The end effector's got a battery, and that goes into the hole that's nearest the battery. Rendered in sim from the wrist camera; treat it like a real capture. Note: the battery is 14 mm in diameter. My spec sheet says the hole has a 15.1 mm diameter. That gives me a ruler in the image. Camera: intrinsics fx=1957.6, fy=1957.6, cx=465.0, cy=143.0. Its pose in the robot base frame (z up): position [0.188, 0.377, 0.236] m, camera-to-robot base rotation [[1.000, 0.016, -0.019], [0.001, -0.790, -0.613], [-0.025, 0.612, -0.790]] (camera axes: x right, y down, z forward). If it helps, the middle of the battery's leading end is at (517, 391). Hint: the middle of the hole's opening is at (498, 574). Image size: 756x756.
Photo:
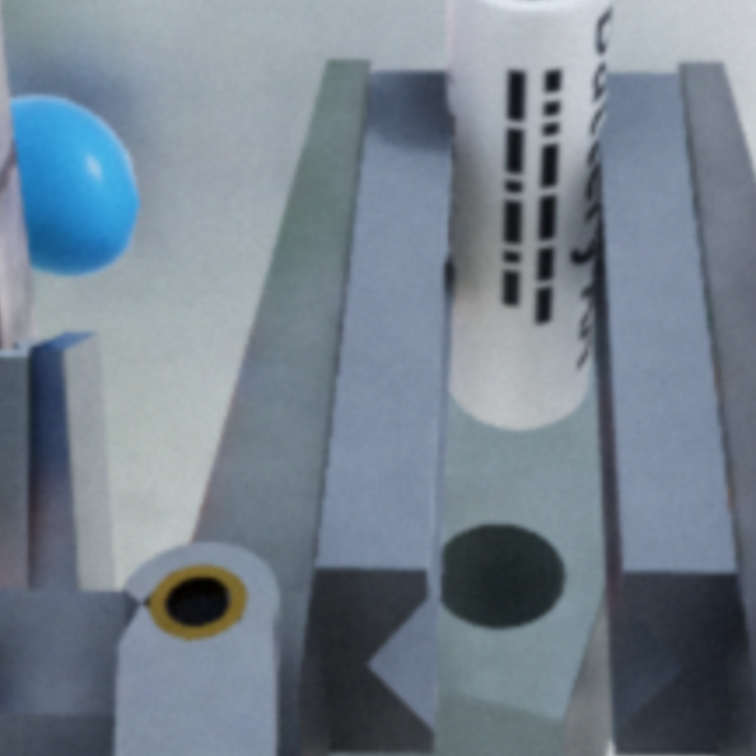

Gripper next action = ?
Shift the battery 1.6 mm left and 4.8 mm away from the camera. Then slide it straight in.

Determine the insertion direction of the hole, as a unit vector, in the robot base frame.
[0.00, -1.00, 0.00]

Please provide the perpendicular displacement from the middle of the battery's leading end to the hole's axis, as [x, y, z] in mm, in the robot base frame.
[-1.6, 0.0, -4.8]

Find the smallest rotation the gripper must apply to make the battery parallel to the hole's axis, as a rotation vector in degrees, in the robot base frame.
[0, 0, 0]
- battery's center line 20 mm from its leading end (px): (522, 238)
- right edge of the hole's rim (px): (565, 576)
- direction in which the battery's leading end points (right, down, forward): [-0.01, 0.79, 0.61]
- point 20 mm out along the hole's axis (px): (500, 451)
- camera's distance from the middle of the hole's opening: 22.6 cm
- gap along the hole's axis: 33.9 mm
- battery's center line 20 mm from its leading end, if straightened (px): (521, 239)
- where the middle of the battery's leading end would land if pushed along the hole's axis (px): (512, 609)
